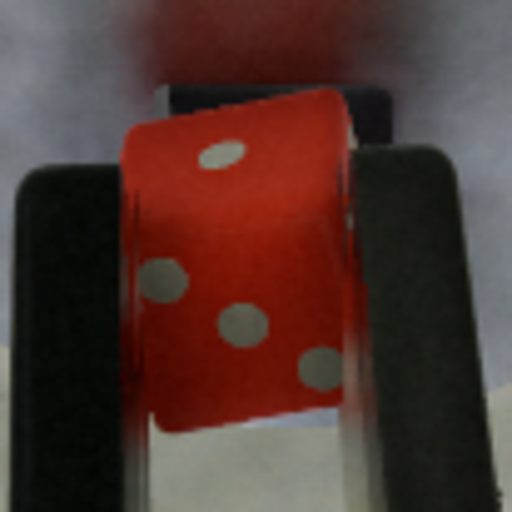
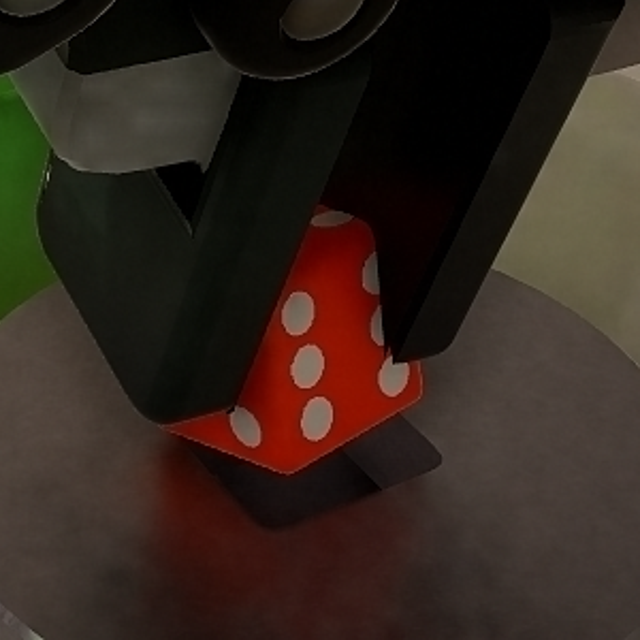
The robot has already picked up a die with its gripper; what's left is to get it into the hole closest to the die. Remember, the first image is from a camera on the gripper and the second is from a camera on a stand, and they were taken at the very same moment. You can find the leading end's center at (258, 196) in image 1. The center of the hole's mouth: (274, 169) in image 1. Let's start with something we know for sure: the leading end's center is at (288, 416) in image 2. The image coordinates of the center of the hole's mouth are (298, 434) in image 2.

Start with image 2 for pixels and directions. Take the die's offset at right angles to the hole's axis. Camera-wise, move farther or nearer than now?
Farther
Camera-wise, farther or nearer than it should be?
Nearer
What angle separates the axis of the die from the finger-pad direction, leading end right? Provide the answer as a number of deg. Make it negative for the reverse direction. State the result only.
6
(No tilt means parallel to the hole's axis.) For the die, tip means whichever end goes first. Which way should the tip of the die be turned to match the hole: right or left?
Left
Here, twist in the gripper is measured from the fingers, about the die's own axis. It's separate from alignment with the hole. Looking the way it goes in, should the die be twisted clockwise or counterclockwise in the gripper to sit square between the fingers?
It should be twisted clockwise in the gripper.
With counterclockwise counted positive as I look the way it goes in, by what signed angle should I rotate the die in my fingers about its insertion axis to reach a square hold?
-13°
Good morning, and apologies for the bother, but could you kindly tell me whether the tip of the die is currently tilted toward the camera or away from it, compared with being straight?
Toward
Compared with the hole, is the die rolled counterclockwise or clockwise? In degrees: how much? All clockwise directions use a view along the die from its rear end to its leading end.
counterclockwise, 14°
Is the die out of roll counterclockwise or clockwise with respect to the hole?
counterclockwise
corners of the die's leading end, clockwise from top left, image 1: (121, 119), (341, 76), (392, 270), (179, 309)
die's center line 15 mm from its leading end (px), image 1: (243, 320)
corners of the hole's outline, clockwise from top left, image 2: (153, 407), (327, 345), (452, 462), (264, 536)
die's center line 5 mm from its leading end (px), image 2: (277, 357)
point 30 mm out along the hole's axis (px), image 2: (300, 101)
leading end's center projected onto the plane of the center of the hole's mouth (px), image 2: (288, 440)
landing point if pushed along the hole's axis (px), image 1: (260, 171)
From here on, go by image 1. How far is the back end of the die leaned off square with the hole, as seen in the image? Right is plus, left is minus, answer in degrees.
-2°
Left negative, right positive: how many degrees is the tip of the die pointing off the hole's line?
2°
